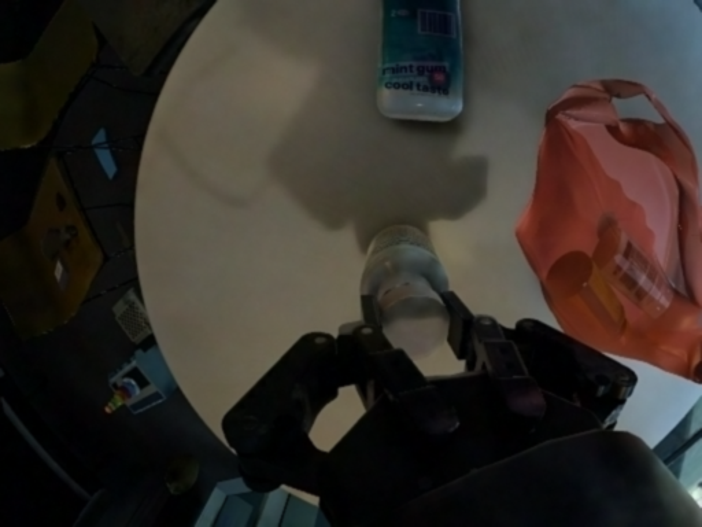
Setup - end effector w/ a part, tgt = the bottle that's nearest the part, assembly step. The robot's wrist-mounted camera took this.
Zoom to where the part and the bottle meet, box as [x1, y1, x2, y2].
[360, 220, 500, 360]
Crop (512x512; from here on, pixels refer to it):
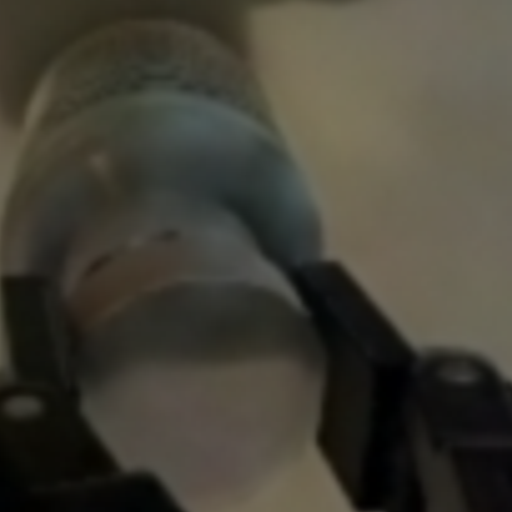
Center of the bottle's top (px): (167, 327)
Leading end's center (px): (176, 359)
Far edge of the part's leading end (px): (185, 466)
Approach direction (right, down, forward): [0.11, -0.33, 0.94]
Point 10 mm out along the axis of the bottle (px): (171, 360)
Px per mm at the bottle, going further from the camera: 5.9
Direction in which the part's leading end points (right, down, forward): [-0.03, -0.35, 0.94]
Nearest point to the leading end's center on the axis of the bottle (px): (170, 350)
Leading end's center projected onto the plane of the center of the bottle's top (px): (174, 336)
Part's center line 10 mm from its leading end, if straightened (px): (180, 394)
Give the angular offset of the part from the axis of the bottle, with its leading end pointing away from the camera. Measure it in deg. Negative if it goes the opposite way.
-2.6
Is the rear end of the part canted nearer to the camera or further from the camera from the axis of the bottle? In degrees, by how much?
2.6° further
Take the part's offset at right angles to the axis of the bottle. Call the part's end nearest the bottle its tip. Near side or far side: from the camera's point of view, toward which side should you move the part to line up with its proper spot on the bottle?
Near side
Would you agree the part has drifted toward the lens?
No
